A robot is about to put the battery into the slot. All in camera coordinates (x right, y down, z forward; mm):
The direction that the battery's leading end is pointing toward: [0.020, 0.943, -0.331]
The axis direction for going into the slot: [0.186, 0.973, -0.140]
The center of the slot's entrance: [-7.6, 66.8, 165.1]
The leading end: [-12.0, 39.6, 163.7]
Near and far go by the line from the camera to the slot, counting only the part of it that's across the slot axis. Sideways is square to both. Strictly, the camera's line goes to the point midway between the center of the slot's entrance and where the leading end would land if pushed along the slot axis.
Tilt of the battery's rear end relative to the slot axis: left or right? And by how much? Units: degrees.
10 degrees right
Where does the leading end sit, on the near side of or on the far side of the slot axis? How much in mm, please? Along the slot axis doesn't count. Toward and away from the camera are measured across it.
5.2 mm to the near side
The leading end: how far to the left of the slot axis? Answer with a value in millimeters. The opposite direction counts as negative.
-0.3
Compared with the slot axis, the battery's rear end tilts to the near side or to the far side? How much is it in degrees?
10 degrees to the far side
